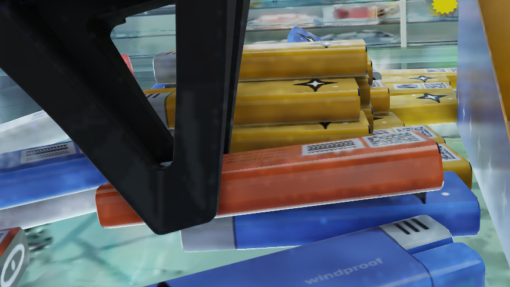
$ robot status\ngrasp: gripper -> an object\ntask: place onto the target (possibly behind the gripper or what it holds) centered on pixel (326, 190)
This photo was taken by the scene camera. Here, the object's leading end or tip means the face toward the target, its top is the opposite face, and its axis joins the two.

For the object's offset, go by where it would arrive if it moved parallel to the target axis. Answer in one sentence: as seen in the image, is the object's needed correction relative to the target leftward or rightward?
Its needed correction is rightward.

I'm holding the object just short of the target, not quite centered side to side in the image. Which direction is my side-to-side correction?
Rightward.

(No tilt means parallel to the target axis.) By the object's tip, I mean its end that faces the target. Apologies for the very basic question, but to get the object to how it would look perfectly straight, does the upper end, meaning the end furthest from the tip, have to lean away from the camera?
No

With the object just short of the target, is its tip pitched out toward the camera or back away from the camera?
Out toward the camera

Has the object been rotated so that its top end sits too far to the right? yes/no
no

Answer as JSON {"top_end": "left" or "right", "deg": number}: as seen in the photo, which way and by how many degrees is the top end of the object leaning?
{"top_end": "left", "deg": 4}

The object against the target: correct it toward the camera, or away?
away
